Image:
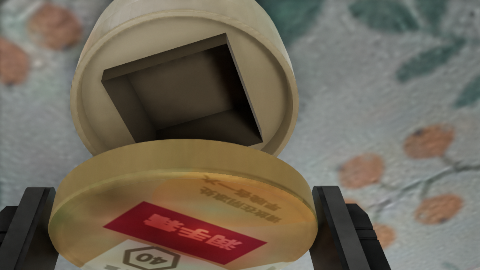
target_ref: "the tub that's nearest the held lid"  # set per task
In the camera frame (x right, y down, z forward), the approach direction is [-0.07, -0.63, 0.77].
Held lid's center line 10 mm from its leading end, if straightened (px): (186, 237)
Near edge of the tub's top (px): (188, 8)
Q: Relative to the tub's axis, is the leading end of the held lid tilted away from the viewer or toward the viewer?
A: Toward
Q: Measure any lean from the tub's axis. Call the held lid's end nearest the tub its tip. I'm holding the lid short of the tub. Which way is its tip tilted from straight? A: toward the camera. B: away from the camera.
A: A
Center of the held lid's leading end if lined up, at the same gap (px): (185, 160)
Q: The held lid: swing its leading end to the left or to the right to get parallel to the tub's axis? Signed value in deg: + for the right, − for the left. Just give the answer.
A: 0
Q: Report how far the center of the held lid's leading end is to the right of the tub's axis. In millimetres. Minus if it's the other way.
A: 0.5
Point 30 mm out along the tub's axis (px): (185, 184)
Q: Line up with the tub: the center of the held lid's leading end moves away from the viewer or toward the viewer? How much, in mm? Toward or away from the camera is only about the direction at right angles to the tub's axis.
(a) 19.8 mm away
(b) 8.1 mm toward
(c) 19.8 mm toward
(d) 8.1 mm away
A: c
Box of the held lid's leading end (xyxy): [54, 137, 311, 260]
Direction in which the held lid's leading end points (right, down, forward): [-0.05, -0.81, 0.58]
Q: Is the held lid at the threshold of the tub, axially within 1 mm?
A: No
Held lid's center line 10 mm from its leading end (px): (186, 242)
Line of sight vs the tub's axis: 37 degrees
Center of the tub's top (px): (186, 114)
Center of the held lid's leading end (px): (186, 210)
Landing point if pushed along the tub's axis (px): (187, 163)
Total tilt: 15 degrees
